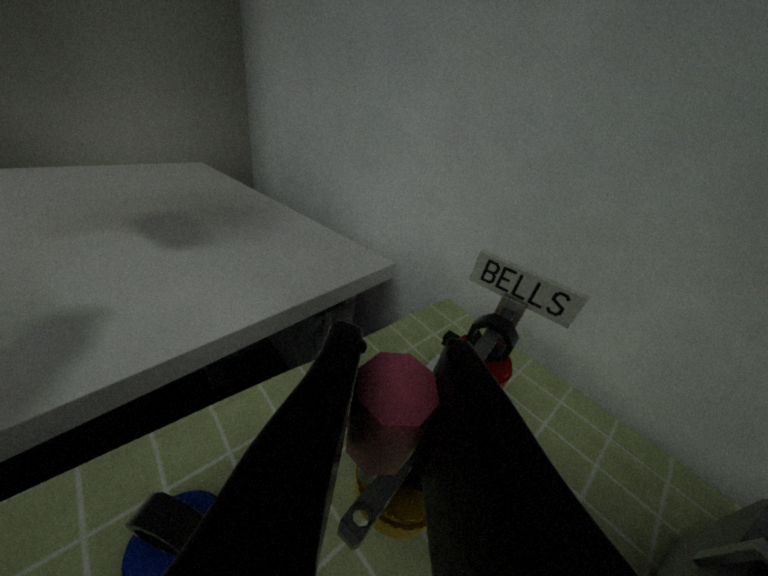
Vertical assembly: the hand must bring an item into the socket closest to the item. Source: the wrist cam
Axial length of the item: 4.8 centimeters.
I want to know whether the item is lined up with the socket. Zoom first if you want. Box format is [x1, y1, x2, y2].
[260, 390, 440, 570]
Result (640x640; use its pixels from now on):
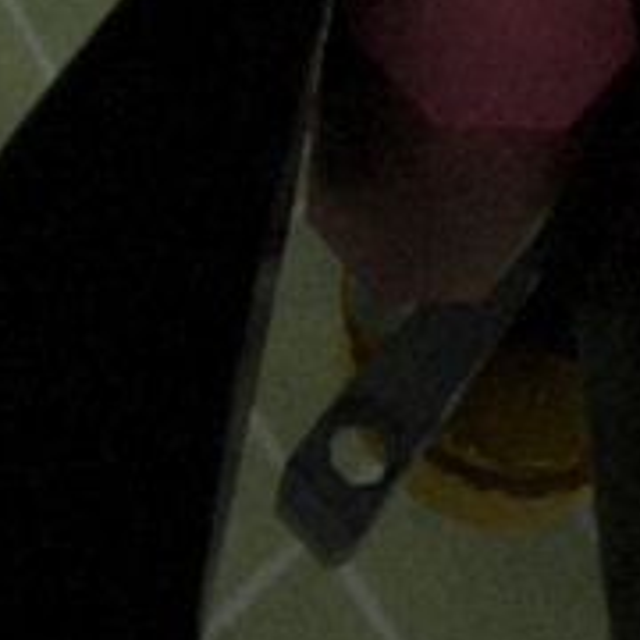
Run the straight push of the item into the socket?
No. Tilt the item's upper end 4° away from the camera, pivoting on its lower end. Shift the item 0.25 cm right and 0.20 cm away from the camera. Then guide it straight in.
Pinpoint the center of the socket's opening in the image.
[363, 441]
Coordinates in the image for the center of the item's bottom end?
[372, 317]
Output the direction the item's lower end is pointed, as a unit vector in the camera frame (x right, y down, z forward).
[-0.17, 0.76, 0.63]
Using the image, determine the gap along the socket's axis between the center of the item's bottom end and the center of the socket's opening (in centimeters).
2.88 cm
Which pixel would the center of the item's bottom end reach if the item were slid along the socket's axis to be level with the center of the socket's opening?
[331, 453]
